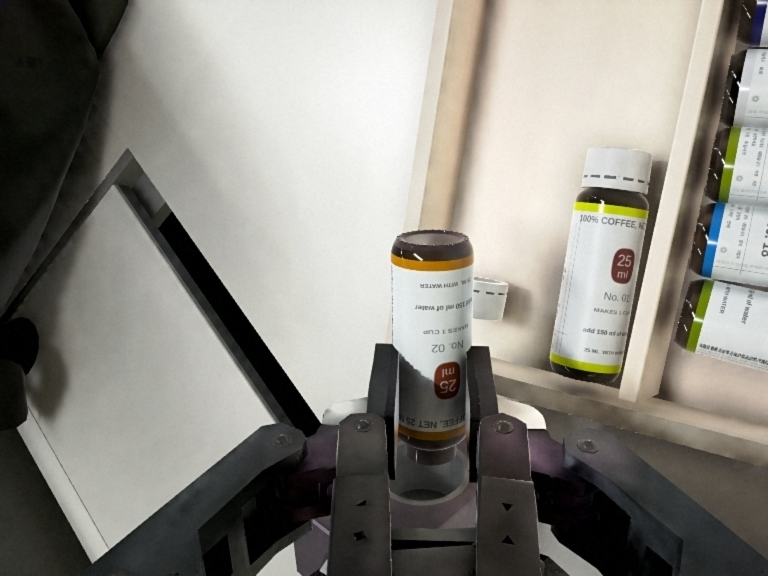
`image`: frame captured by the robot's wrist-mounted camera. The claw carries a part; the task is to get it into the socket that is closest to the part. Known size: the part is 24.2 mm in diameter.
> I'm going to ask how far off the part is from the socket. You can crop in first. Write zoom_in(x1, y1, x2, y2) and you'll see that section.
zoom_in(220, 186, 610, 576)
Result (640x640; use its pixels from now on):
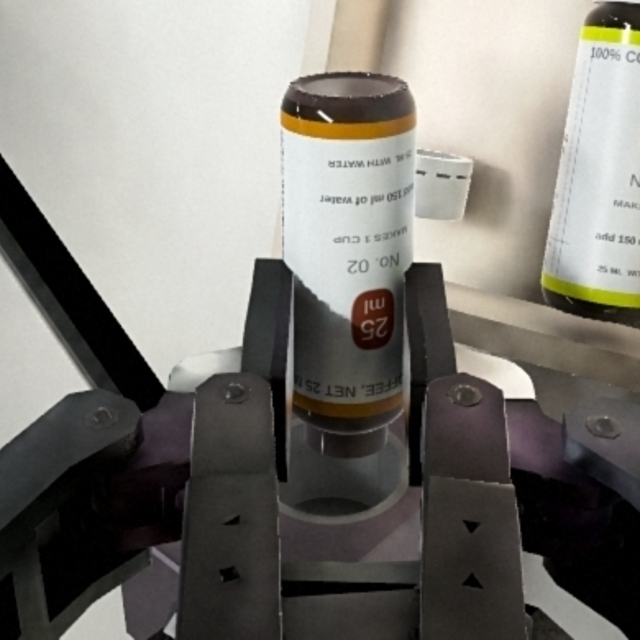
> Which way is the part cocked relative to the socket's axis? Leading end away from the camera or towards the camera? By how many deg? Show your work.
If it were straight, the part would be seen about 50° from end-on
It's seen about 59° from end-on
Its back end leans 59 - 50 = 9° away from the camera, so its leading end points towards the camera
=> 9° towards
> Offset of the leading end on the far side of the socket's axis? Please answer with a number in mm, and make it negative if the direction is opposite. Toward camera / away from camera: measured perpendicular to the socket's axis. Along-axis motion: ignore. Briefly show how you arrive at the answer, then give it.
Leading end at [345, 436], socket at [330, 465]
Gap along the axis ≈ 9.8 mm
Pushed straight in, it lands at [346, 475]
Its miss has a component of 9.8 px towards the camera
Scale that way ≈ 3.45 px/mm
Offset = 9.8 / 3.45 = 2.8 mm
=> -2.8
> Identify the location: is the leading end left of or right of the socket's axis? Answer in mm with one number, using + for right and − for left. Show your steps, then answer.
Leading end at [345, 436], socket at [330, 465]
Gap along the axis ≈ 9.8 mm
Pushed straight in, it lands at [346, 475]
Its miss has a component of 15.4 px right
Scale that way ≈ 5.04 px/mm
Offset = 15.4 / 5.04 = 3.1 mm
=> 3.1
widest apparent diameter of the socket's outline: 142 px
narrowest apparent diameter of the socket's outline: 96 px
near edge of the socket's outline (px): [330, 516]
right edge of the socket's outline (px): [401, 465]
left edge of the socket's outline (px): [259, 464]
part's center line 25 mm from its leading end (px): [346, 318]
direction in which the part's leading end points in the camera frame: [0.01, 0.95, 0.30]
